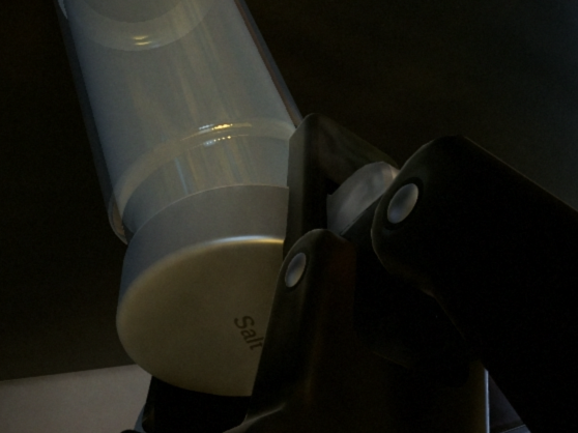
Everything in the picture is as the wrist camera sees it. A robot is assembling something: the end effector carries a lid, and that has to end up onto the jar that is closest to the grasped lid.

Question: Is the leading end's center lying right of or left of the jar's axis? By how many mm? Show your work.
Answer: Leading end at [246, 272], jar at [222, 203]
Gap along the axis ≈ 16.2 mm
Pushed straight on, it lands at [221, 203]
Its miss has a component of 0.8 px left
Scale that way ≈ 5.08 px/mm
Offset = 0.8 / 5.08 = 0.2 mm
Answer: left, 0.2 mm
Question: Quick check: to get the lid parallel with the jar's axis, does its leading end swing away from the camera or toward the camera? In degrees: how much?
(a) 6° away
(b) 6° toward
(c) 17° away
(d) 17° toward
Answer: d
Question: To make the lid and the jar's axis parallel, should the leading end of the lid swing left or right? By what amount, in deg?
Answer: left, 12°
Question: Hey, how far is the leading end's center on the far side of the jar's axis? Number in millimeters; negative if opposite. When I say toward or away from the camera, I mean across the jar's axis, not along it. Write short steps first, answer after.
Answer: Leading end at [246, 272], jar at [222, 203]
Gap along the axis ≈ 16.2 mm
Pushed straight on, it lands at [221, 203]
Its miss has a component of 0.8 px toward the camera
Scale that way ≈ 2.72 px/mm
Offset = 0.8 / 2.72 = 0.3 mm
Answer: -0.3
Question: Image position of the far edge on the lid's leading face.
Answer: [264, 340]
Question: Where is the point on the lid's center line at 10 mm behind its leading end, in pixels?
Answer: [249, 316]
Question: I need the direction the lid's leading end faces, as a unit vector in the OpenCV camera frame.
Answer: [-0.09, -0.70, 0.71]
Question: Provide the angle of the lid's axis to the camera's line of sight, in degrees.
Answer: 49°
